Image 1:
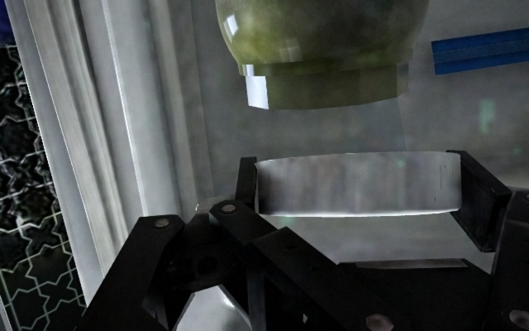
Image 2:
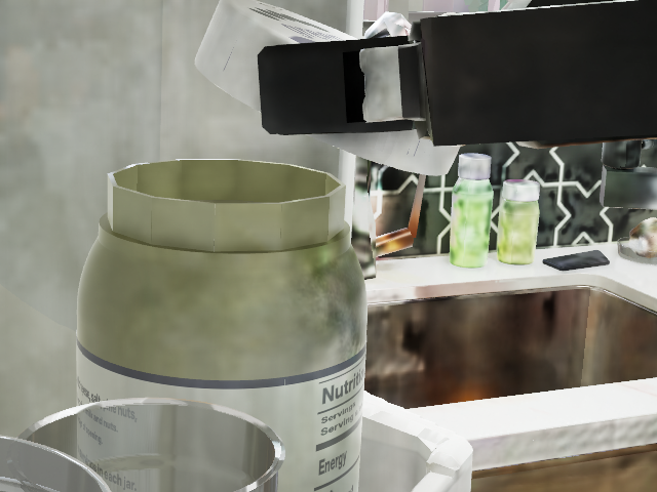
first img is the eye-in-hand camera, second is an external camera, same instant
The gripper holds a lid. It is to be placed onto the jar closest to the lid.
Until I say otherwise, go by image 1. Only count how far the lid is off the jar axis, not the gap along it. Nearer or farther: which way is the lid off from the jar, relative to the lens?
Nearer
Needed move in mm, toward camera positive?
-28.8 mm
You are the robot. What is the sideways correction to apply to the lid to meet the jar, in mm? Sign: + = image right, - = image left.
-9.3 mm
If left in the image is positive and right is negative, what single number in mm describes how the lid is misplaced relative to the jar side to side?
-9.3 mm
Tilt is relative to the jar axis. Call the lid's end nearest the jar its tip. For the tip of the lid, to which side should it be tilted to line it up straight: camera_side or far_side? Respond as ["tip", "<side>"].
["tip", "camera_side"]
